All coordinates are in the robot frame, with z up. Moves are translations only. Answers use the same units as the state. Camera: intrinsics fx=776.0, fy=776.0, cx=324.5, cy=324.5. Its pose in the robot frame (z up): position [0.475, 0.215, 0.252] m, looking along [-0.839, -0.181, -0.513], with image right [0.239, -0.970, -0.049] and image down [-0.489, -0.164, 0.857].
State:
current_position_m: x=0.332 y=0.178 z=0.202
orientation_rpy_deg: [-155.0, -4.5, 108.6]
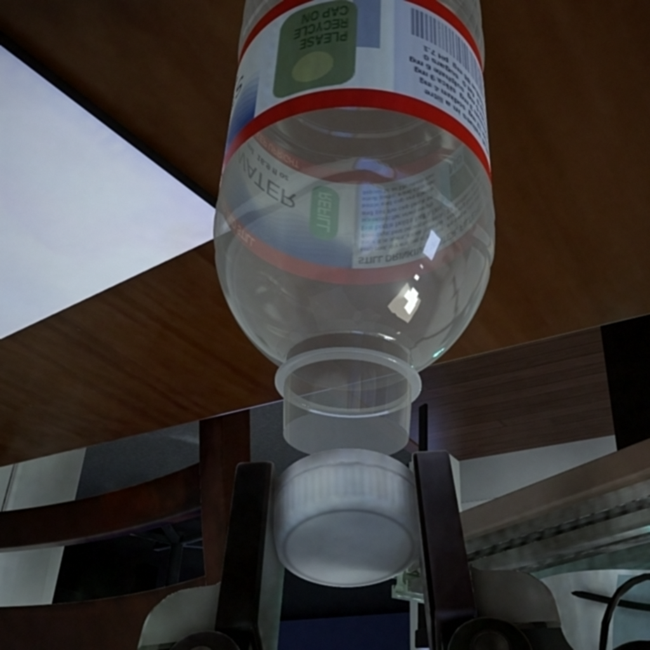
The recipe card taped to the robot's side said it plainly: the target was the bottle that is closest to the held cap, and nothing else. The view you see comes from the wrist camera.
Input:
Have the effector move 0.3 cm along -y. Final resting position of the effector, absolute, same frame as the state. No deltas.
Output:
x=0.332 y=0.175 z=0.202
